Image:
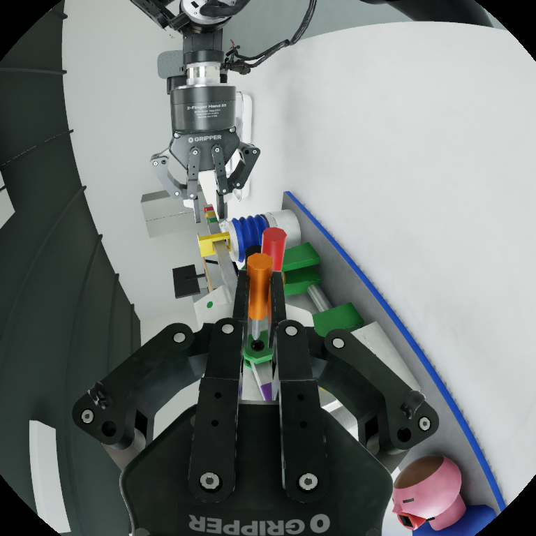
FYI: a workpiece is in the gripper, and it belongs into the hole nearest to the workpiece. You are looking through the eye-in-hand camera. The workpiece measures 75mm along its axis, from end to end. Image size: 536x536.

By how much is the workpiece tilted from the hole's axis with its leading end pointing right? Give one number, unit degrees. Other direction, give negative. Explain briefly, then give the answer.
Leading end at [255, 338]
50 mm back along its center line: [258, 293]
If it were straight, that would be at [258, 297]
The difference has a component of 0.8 px left
At about 1.74 px/mm, that's 0.8 / 1.74 = 0.5 mm
Its tail end leans asin(0.5 / 50) = 1° that way, so its leading end points right
Final answer: +1
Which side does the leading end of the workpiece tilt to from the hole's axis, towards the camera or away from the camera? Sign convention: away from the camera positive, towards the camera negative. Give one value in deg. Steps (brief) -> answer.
Leading end at [255, 338]
50 mm back along its center line: [258, 293]
If it were straight, that would be at [258, 297]
The difference has a component of 3.8 px away from the camera
At about 1.36 px/mm, that's 3.8 / 1.36 = 2.8 mm
Its tail end leans asin(2.8 / 50) = 3° that way, so its leading end points towards the camera
Final answer: -3
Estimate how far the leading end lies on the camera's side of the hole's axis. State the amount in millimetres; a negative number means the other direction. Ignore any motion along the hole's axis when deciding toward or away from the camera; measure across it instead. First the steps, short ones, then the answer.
Leading end at [255, 338], hole at [257, 345]
Gap along the axis ≈ 7.4 mm
Pushed straight in, it lands at [255, 342]
Its miss has a component of 2.5 px away from the camera
Scale that way ≈ 1.15 px/mm
Offset = 2.5 / 1.15 = 2.2 mm
Final answer: -2.2
